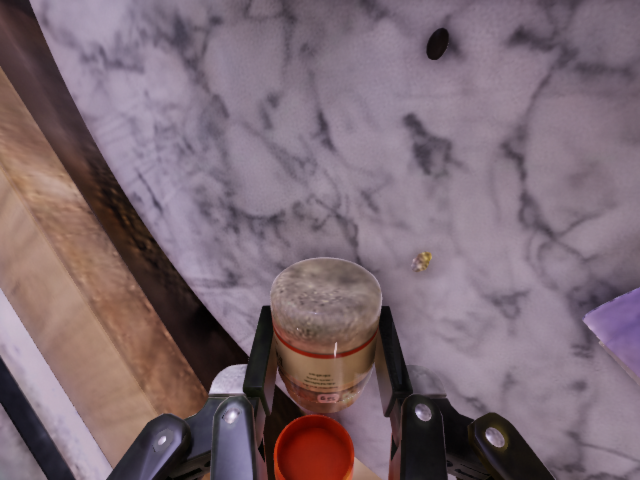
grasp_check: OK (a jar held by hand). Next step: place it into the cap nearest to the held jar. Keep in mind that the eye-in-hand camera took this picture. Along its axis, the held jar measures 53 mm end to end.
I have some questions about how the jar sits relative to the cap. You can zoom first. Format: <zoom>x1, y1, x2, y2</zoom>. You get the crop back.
<zoom>140, 100, 520, 480</zoom>
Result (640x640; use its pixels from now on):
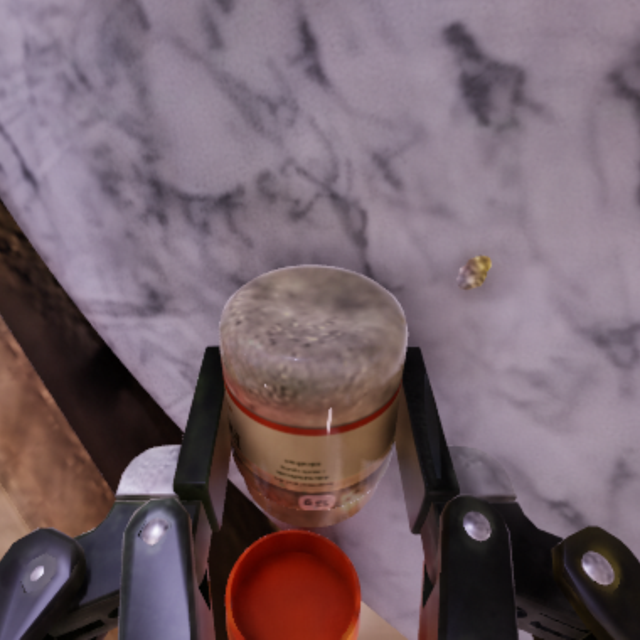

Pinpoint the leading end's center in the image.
(311, 457)

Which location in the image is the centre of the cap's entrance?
(293, 587)

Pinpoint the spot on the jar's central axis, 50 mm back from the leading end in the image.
(313, 313)

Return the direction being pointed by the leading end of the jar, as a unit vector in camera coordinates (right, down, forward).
[0.00, 0.91, 0.42]

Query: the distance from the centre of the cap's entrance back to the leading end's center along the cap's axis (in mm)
51 mm

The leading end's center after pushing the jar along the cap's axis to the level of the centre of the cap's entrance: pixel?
(309, 595)

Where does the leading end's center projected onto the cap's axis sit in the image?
(293, 451)

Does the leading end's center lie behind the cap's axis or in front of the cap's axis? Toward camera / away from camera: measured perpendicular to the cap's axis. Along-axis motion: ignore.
In front

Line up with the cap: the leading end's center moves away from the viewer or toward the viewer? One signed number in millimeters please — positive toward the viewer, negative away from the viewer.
-2

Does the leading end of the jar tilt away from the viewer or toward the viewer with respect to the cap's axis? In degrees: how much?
Away, 12°

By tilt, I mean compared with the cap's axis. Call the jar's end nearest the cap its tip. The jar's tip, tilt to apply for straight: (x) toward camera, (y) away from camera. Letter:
x
